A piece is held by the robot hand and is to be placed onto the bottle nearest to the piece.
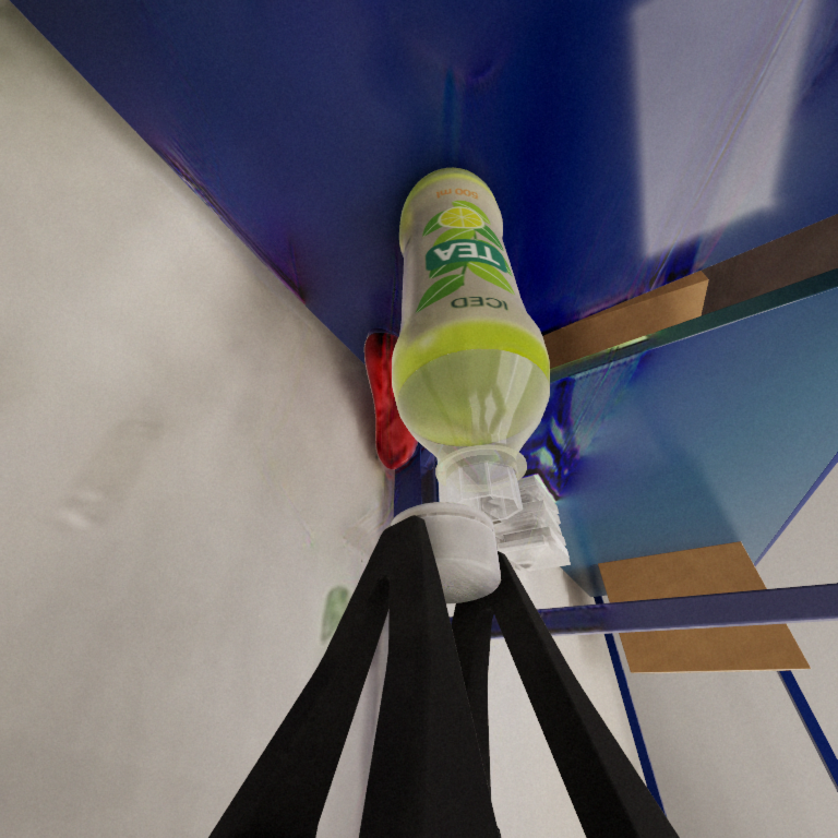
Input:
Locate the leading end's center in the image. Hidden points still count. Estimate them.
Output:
[441, 530]
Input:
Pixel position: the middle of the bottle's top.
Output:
[485, 510]
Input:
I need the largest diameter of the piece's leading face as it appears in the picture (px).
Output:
104 px
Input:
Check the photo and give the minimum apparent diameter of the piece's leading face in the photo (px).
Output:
51 px
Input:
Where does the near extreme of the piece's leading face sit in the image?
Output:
[435, 502]
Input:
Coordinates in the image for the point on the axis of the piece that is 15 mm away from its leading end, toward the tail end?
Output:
[443, 582]
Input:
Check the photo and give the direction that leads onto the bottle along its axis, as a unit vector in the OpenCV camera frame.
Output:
[-0.02, -0.80, 0.60]
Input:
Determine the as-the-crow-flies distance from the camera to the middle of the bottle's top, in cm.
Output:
12.3 cm
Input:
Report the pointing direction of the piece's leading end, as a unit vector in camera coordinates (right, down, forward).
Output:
[0.01, -0.70, 0.72]
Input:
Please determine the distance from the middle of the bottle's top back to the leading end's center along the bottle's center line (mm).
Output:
9.2 mm
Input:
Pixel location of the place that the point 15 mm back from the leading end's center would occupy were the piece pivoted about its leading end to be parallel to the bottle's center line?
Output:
[444, 584]
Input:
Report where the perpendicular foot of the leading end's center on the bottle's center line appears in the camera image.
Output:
[489, 537]
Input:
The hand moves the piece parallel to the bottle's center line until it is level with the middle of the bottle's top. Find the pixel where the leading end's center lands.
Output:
[439, 501]
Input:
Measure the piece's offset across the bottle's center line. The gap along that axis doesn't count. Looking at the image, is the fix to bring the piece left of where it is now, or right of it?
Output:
The fix is to bring it right.
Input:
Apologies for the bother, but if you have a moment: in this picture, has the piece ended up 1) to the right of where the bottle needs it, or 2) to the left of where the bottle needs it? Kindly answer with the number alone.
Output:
2
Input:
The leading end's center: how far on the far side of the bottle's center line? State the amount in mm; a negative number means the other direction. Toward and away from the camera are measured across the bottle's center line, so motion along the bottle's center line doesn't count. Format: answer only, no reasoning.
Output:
-9.6
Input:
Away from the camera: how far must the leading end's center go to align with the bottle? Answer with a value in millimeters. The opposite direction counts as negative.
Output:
9.6
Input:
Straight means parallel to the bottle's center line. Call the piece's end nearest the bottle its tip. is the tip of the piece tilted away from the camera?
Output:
yes
